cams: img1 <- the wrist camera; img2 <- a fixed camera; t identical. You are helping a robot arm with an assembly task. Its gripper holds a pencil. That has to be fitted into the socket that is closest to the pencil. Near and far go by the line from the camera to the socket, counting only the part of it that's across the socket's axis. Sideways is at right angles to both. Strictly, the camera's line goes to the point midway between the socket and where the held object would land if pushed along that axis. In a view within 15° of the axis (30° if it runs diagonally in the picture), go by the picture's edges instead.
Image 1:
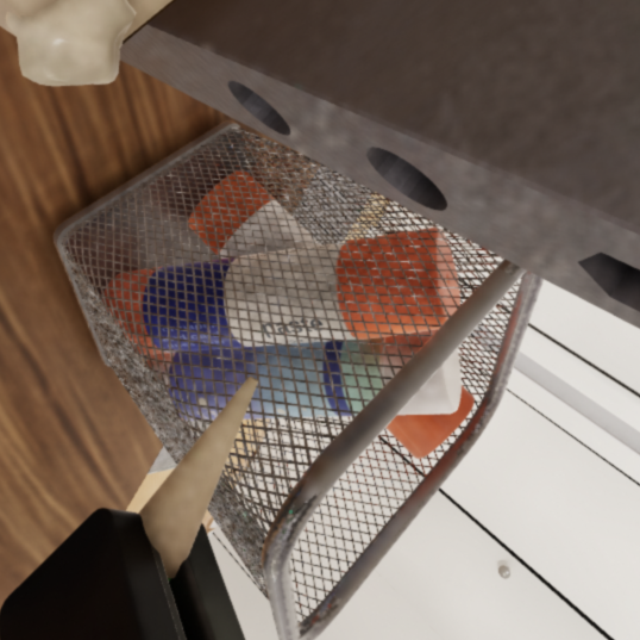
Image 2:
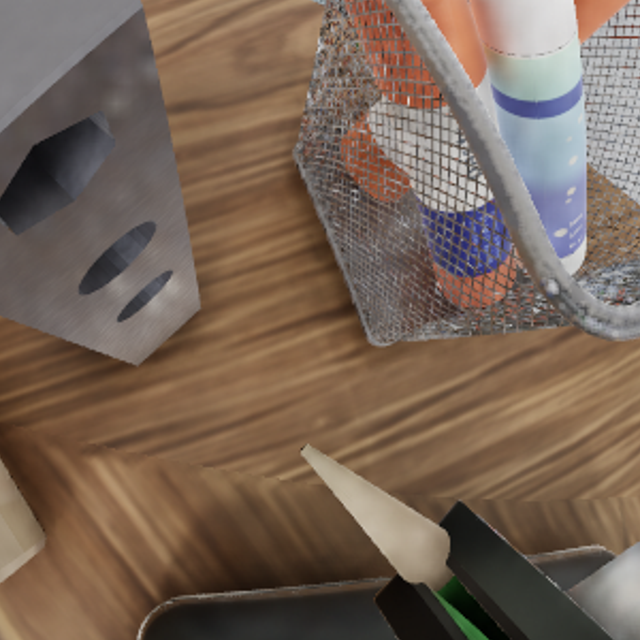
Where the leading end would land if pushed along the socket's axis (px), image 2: [126, 253]
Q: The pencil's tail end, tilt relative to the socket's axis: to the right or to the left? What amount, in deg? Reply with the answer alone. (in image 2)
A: Right, 8 degrees
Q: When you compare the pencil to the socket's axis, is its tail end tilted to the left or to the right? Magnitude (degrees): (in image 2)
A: Right, 8 degrees
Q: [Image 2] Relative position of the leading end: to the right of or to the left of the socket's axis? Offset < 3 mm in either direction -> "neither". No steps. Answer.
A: neither
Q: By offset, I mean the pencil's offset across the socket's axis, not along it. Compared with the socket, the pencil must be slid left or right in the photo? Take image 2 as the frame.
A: Left
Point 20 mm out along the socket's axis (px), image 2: [224, 375]
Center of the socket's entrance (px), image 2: [118, 258]
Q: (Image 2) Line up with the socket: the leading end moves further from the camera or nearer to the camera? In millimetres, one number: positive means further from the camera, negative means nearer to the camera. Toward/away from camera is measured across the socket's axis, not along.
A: -0.9
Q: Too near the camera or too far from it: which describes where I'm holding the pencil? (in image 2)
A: Too far from it.
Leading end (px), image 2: [303, 447]
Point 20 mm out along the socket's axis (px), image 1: [316, 295]
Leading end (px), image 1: [254, 378]
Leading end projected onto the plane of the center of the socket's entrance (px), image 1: [404, 182]
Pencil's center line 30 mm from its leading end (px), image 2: [465, 591]
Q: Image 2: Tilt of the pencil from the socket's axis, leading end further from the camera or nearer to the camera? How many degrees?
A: Further, 3 degrees
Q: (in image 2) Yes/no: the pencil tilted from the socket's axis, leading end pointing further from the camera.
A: Yes
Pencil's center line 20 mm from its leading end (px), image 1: [172, 517]
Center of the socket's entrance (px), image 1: [405, 179]
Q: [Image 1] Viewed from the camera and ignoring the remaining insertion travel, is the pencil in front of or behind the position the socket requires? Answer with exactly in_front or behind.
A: behind
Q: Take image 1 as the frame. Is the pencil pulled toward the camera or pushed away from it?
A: pushed
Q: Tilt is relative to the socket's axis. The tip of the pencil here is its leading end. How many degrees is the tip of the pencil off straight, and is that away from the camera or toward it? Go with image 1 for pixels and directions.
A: 5°, toward the camera
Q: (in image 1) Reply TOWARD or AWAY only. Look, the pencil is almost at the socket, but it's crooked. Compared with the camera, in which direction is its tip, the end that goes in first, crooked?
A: TOWARD
